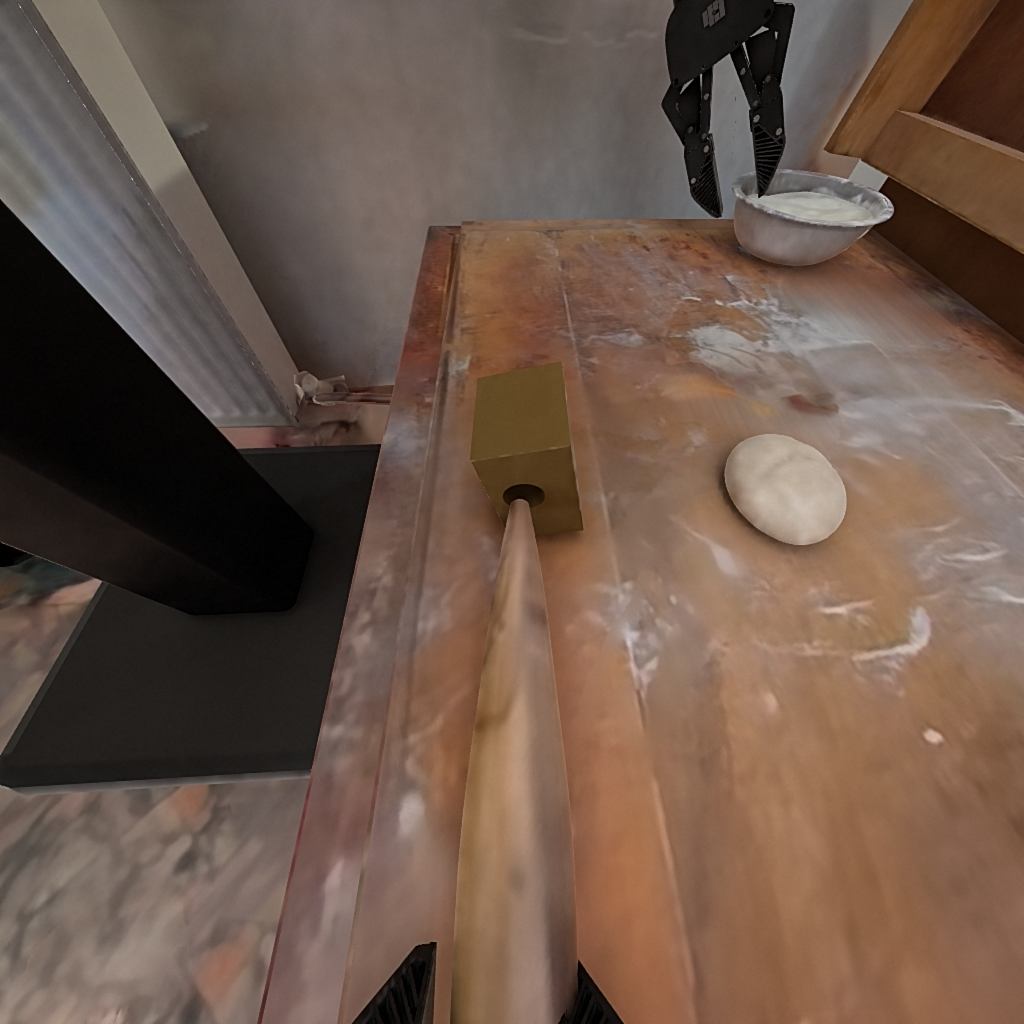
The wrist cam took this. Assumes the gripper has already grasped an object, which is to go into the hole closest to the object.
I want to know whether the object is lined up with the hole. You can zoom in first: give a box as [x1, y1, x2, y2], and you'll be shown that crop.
[430, 430, 640, 640]
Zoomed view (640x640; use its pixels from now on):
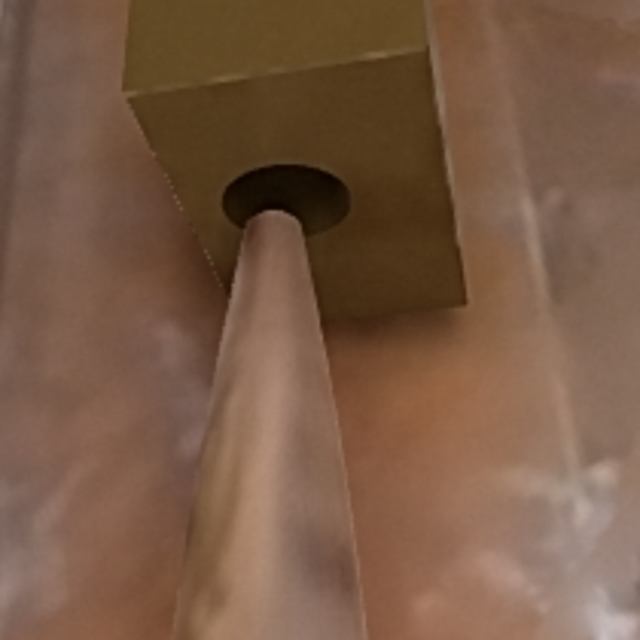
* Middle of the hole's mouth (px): (286, 203)
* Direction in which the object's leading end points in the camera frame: [0.02, -0.84, 0.54]
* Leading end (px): (273, 216)
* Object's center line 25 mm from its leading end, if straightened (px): (274, 362)
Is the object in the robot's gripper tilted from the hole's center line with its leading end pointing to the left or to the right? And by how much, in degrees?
1 degree right
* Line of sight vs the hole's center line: 55 degrees
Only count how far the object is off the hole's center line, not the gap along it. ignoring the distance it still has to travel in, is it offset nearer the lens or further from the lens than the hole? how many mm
nearer the lens, 2.1 mm
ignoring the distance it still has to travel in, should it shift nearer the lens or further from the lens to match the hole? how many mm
further from the lens, 2.1 mm
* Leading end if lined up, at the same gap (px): (286, 224)
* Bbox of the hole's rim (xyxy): [221, 164, 351, 238]
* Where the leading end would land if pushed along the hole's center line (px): (273, 195)
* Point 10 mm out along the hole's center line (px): (287, 257)
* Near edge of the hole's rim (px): (286, 164)
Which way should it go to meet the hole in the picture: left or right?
Right
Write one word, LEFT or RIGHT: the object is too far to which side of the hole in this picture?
LEFT
